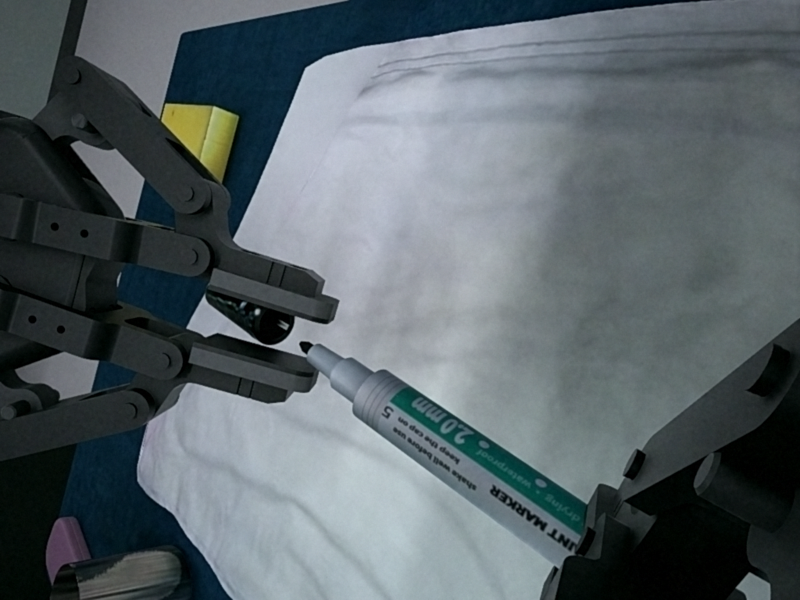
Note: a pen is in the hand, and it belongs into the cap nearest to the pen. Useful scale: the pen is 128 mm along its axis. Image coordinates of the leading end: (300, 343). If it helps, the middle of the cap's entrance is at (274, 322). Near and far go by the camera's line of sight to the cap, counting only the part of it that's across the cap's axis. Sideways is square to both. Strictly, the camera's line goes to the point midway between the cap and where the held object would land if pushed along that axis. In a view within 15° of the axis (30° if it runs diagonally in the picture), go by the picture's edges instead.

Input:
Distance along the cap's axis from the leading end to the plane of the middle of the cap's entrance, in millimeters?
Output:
18.1 mm

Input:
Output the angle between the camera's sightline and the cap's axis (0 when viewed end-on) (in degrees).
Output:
35°

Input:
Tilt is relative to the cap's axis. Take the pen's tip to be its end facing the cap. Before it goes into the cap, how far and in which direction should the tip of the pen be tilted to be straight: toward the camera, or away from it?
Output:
16° away from the camera

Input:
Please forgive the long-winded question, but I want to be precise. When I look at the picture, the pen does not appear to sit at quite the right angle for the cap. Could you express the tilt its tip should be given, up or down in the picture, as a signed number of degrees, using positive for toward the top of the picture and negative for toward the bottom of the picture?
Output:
-5°

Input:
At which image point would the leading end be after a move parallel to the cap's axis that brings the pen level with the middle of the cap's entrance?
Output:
(272, 327)

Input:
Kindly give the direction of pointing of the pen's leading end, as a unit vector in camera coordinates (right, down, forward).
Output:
[-0.75, -0.44, 0.50]

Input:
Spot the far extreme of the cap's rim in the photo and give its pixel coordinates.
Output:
(286, 329)

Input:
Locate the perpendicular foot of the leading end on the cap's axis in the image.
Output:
(303, 338)

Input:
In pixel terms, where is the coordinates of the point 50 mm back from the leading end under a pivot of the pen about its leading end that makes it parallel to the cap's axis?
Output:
(403, 400)

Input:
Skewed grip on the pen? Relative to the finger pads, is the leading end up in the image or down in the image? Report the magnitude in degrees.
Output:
0°

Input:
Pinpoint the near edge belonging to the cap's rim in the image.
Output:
(262, 315)
